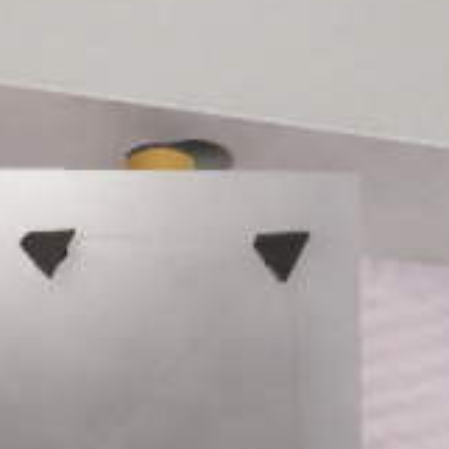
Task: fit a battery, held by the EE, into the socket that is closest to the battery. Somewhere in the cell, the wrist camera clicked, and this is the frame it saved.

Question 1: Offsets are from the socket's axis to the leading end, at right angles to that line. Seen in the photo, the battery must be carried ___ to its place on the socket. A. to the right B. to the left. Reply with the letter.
A
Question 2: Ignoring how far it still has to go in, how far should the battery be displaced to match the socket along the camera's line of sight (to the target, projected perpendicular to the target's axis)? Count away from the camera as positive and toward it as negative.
+10 mm
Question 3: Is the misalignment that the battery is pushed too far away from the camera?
No
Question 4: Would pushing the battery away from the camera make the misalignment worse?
No
